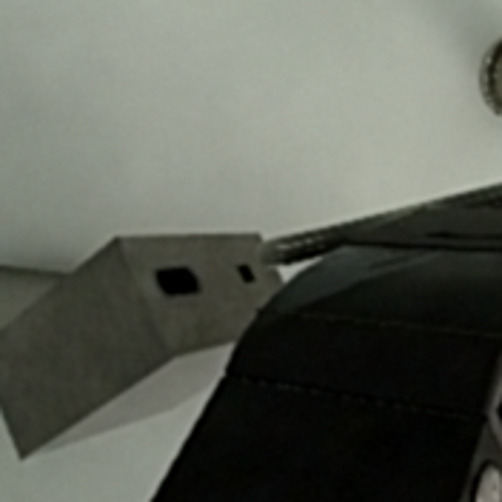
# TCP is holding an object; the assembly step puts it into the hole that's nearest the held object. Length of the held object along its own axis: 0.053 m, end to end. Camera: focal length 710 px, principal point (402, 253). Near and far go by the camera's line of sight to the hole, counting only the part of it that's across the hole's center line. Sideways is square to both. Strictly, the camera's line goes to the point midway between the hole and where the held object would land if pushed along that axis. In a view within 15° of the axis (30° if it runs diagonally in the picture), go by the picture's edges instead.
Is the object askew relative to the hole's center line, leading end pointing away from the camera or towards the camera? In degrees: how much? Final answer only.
Towards, 3°
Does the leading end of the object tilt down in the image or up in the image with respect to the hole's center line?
Up
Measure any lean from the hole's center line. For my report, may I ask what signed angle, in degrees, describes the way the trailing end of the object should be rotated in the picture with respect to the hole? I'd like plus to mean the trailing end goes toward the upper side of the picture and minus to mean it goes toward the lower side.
+19°
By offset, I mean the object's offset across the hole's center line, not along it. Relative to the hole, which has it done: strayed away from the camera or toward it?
toward
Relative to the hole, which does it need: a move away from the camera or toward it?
away
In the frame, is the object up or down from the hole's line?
It's down from the line in the frame.
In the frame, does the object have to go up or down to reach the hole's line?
It has to go up in the frame.
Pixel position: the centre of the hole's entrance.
(177, 281)
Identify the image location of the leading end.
(259, 257)
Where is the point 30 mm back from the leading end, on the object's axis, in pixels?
(453, 210)
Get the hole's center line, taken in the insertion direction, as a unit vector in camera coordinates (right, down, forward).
[-0.78, 0.50, 0.38]
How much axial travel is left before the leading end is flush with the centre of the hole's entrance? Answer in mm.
17.5 mm
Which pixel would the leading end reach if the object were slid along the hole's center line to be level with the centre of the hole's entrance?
(181, 312)
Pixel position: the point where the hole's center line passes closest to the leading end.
(253, 226)
